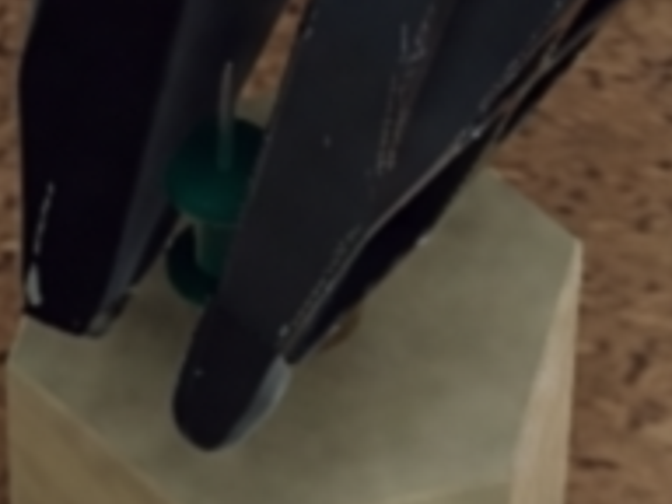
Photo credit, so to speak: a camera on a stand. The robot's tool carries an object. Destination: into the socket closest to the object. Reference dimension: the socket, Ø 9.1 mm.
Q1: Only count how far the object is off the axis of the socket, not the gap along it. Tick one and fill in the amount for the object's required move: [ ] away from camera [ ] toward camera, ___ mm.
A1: Away from camera, 3.8 mm
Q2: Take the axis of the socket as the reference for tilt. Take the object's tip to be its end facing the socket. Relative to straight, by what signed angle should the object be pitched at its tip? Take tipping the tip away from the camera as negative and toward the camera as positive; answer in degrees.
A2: +2°
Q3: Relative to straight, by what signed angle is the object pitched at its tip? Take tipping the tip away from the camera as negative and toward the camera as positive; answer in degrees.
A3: -2°
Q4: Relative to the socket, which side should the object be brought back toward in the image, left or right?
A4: Right
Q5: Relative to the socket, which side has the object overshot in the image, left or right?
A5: Left
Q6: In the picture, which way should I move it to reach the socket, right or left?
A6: right
